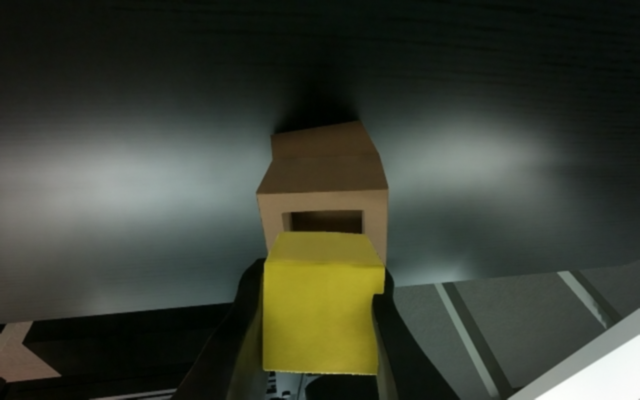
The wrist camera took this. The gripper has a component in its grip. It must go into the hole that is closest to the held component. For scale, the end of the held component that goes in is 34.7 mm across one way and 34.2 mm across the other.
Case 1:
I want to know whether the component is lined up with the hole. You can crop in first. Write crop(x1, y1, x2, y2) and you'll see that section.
crop(160, 80, 480, 400)
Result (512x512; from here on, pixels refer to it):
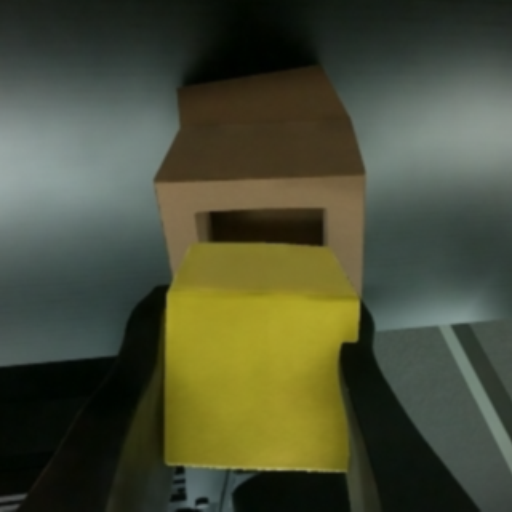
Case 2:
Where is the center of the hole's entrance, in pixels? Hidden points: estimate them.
[263, 262]
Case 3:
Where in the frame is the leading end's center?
[258, 309]
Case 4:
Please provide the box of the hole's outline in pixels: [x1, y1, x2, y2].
[192, 206, 327, 310]
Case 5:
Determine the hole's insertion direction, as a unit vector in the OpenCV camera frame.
[0.06, -0.49, 0.87]
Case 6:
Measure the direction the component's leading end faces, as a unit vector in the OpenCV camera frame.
[0.02, -0.16, 0.99]
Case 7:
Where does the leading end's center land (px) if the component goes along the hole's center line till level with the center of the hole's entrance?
[264, 243]
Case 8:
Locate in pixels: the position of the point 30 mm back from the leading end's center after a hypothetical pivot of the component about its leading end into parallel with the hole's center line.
[250, 416]
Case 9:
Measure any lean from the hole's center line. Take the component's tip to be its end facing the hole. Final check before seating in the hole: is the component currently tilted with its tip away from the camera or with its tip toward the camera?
It is tilted with its tip 21° away from the camera.
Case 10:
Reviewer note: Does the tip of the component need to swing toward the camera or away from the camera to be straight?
The tip needs to swing 21° toward the camera.
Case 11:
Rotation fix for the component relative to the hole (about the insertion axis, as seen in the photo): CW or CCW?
CCW
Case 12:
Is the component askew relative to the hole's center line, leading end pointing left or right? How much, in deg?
Left, 1 degree
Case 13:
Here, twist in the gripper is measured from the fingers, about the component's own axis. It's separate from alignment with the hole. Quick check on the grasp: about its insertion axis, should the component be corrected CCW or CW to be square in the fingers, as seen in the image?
CCW
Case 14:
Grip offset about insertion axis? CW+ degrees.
+5°
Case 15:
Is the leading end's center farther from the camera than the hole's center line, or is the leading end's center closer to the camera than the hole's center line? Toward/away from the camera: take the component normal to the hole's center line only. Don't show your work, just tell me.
Closer
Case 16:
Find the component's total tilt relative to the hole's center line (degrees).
21 degrees
